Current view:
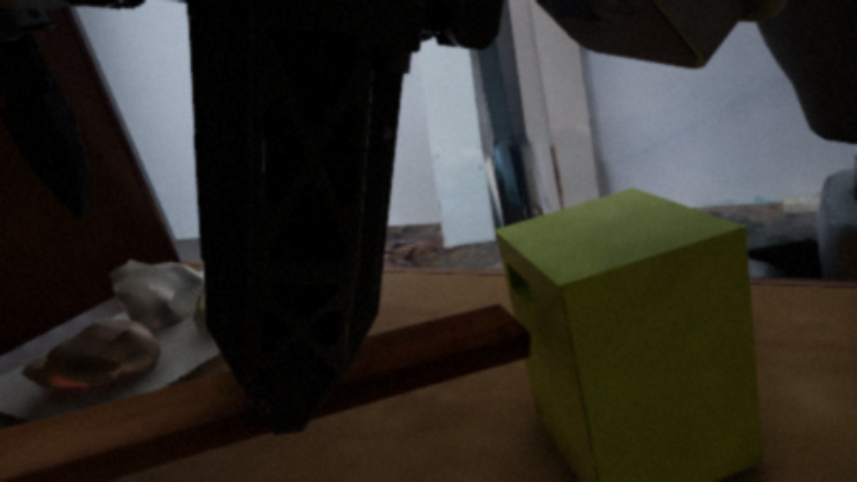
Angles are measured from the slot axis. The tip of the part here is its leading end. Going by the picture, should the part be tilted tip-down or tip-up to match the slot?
tip-up

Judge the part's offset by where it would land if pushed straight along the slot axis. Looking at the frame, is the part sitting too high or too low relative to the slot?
Too low

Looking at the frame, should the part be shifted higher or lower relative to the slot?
Higher

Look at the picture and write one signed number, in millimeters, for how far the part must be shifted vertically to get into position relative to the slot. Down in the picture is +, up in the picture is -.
-9.6 mm

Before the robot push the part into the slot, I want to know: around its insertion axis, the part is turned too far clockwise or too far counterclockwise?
Too far clockwise

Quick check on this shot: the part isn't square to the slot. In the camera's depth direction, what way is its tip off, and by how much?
Away from the camera, 14°

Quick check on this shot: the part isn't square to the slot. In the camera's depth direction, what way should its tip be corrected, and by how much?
Toward the camera, 14°
